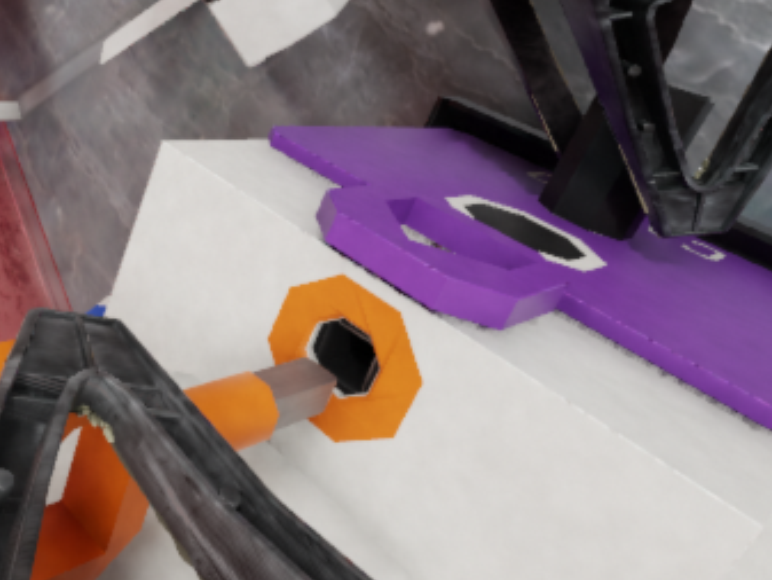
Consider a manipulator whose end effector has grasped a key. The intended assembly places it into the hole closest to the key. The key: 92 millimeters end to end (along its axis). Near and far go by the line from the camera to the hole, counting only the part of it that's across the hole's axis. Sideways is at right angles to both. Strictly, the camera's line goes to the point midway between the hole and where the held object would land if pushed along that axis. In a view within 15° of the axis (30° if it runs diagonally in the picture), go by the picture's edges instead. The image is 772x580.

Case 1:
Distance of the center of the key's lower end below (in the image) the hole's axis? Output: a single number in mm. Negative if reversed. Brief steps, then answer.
Leading end at (322,381), hole at (338,358)
Gap along the axis ≈ 4.5 mm
Pushed straight in, it lands at (334,376)
Its miss has a component of 15.8 px down in the image
Scale that way ≈ 5.26 px/mm
Offset = 15.8 / 5.26 = 3.0 mm
=> 3.0
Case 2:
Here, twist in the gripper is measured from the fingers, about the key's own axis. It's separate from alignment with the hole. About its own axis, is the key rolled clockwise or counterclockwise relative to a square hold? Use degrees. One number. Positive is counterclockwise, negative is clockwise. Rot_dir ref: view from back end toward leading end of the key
13
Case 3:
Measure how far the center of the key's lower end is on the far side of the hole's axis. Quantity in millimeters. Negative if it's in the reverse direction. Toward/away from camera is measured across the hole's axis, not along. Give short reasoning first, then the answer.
Leading end at (322,381), hole at (338,358)
Gap along the axis ≈ 4.5 mm
Pushed straight in, it lands at (334,376)
Its miss has a component of 10.8 px away from the camera
Scale that way ≈ 4.17 px/mm
Offset = 10.8 / 4.17 = 2.6 mm
=> 2.6
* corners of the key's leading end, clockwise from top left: (314,357), (342,377), (330,405), (303,385)
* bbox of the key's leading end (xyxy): [303, 357, 342, 405]
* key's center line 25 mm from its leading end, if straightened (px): (241,410)
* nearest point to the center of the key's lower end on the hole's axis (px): (326,363)
